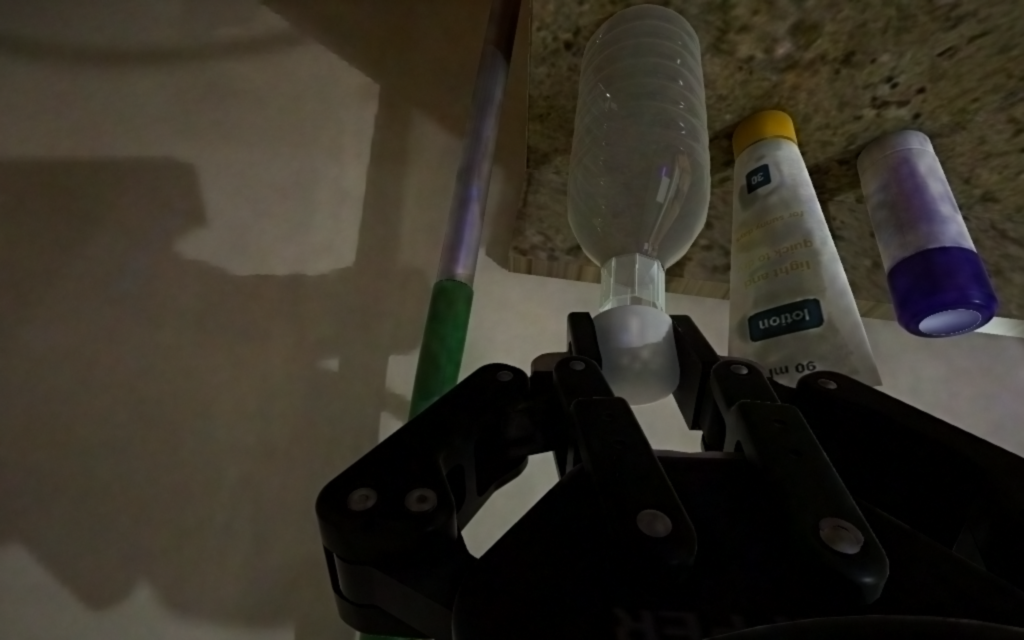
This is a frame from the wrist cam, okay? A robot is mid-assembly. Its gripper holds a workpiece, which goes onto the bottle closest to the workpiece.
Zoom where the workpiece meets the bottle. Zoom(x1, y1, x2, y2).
zoom(480, 150, 730, 400)
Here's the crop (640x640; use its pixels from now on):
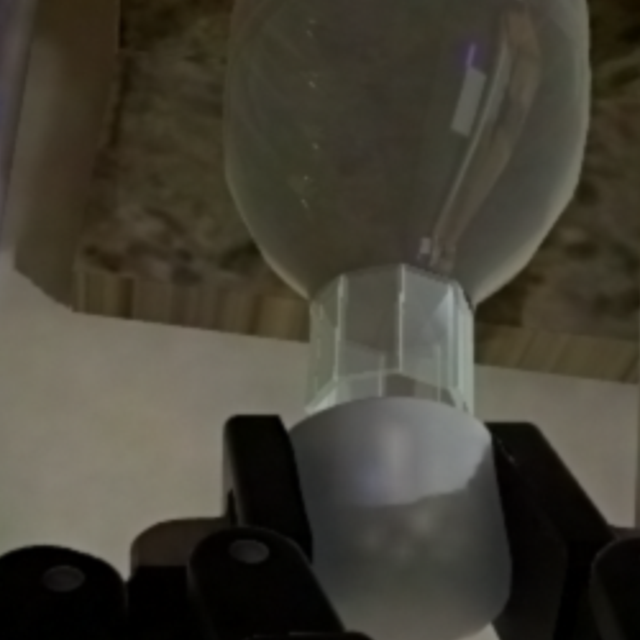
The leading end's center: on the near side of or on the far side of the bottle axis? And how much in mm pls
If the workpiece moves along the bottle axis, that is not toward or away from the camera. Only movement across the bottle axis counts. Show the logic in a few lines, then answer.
Leading end at [380, 460], bottle at [387, 414]
Gap along the axis ≈ 13.7 mm
Pushed straight on, it lands at [383, 373]
Its miss has a component of 40.9 px to the near side
Scale that way ≈ 4.02 px/mm
Offset = 40.9 / 4.02 = 10.2 mm
Answer: near side, 10.2 mm
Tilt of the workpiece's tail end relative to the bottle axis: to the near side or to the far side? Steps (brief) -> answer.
If it were straight, the workpiece would be seen about 59° from end-on
It's seen about 56° from end-on
Its tail end leans 59 - 56 = 3° to the near side, so its leading end points to the far side
Answer: near side
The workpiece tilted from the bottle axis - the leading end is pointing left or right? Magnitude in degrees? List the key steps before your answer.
Leading end at [380, 460]
20 mm back along its center line: [396, 597]
If it were straight, that would be at [375, 601]
The difference has a component of 20.9 px right
At about 8.48 px/mm, that's 20.9 / 8.48 = 2.5 mm
Its tail end leans asin(2.5 / 20) = 7° that way, so its leading end points left
Answer: left, 7 degrees
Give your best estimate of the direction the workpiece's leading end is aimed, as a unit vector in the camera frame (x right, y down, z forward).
[0.04, -0.82, 0.58]
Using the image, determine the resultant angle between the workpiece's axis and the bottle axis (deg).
8 degrees
